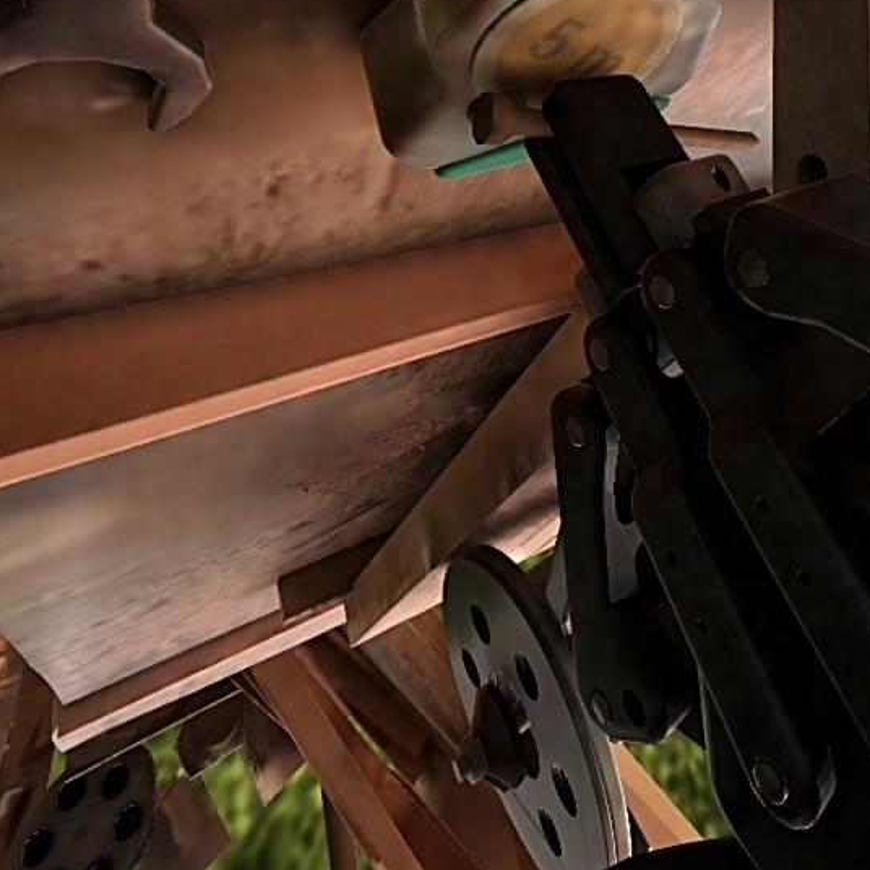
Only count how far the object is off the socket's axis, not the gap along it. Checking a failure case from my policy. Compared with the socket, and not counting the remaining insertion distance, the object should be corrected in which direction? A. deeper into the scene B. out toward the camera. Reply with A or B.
B

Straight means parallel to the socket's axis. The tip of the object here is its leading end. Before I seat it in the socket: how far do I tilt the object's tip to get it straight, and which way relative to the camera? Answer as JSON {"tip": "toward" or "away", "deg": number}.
{"tip": "away", "deg": 10.9}

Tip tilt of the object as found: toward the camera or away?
As found, the tip is tilted 10.9° toward the camera.

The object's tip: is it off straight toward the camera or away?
Toward, by 10.9°.

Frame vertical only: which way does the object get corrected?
Toward the bottom

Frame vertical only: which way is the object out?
Toward the top

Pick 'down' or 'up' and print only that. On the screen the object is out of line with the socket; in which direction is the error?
up
